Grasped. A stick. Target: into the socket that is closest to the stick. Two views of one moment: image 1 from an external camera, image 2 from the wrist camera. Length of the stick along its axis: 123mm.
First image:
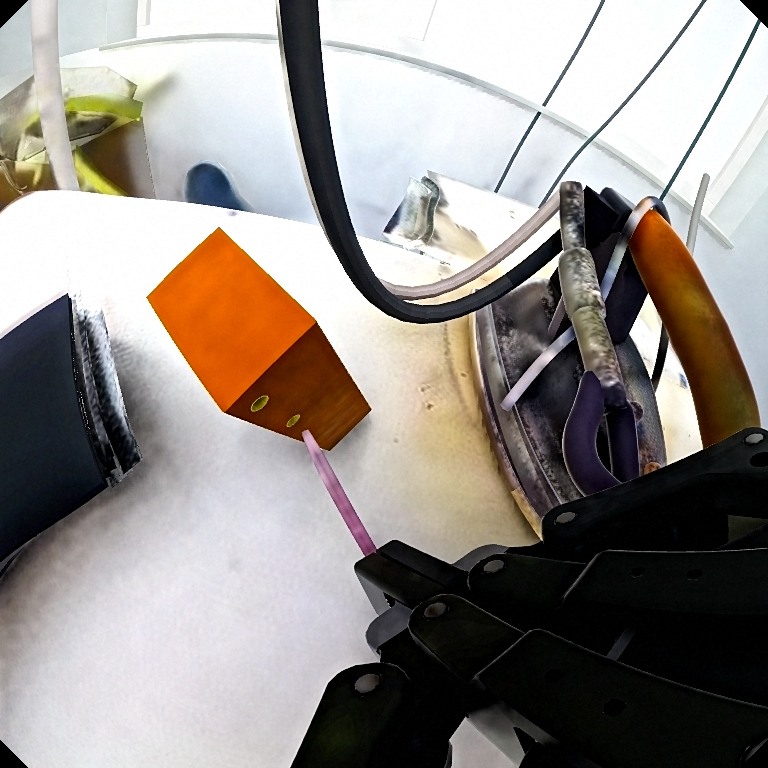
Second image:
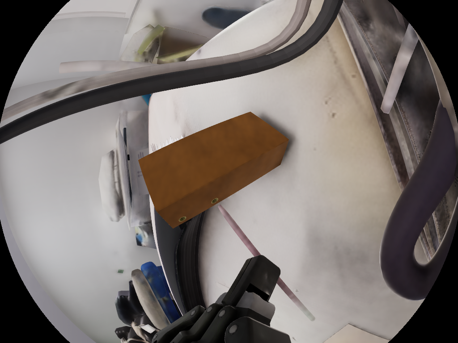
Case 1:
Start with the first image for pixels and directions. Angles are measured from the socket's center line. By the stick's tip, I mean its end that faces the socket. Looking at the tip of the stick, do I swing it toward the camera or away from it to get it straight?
Away

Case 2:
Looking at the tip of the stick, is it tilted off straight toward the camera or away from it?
Toward

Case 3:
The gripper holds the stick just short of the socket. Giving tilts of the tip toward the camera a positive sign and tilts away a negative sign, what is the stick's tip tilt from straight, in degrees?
+6°

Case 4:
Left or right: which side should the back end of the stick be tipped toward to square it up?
Right
